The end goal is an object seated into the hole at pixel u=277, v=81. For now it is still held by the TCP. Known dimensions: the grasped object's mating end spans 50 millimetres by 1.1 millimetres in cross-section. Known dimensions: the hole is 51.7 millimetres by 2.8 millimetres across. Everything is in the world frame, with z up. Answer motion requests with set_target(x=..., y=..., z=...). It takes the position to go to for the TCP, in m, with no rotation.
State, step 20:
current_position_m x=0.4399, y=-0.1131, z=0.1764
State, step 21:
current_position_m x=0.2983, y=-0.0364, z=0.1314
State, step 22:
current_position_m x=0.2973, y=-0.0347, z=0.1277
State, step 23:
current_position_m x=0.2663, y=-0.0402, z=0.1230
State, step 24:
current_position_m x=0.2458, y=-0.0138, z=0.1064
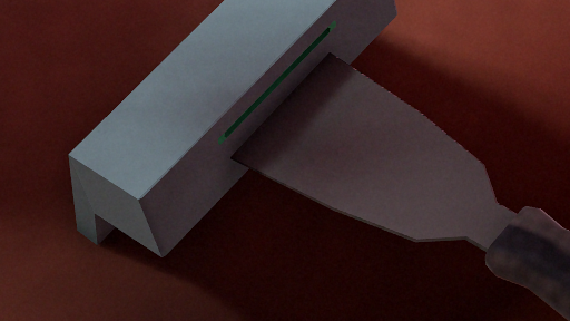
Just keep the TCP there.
set_target(x=0.2458, y=-0.0138, z=0.1064)
